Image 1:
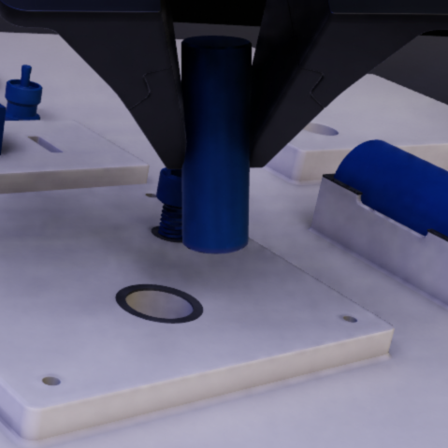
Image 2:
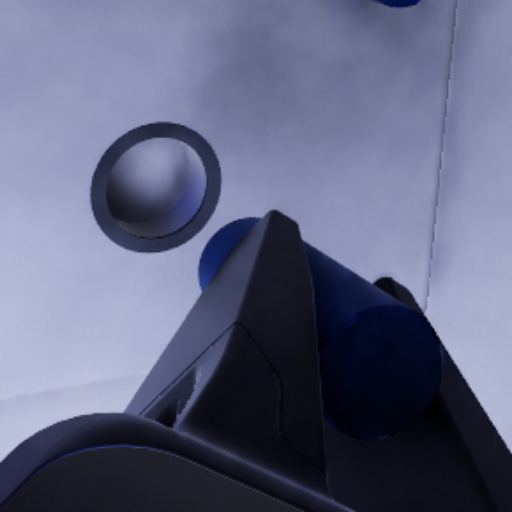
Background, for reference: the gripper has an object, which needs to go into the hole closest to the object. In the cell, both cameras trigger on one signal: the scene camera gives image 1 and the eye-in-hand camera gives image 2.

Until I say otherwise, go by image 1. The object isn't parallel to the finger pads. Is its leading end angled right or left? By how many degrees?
0°
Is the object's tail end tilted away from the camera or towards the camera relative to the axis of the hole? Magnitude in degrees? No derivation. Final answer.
1° away
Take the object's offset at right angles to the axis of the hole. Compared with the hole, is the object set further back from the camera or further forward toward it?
Further forward
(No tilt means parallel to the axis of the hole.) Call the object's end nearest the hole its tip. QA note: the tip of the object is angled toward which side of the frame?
Right
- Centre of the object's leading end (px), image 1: (215, 243)
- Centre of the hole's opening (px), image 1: (159, 303)
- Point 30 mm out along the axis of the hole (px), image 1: (179, 191)
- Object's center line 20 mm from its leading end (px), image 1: (215, 164)
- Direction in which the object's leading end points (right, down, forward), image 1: [-0.03, 0.93, 0.36]
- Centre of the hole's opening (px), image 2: (158, 188)
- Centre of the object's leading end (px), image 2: (248, 268)
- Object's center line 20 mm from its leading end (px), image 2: (293, 303)
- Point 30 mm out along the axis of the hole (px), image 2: (233, 253)
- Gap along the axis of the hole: 19 mm
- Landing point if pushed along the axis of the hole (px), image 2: (201, 227)
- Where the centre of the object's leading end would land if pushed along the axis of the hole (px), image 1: (202, 311)
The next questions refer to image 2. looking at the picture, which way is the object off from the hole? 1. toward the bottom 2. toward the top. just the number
1
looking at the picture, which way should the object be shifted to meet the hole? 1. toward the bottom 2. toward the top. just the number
2
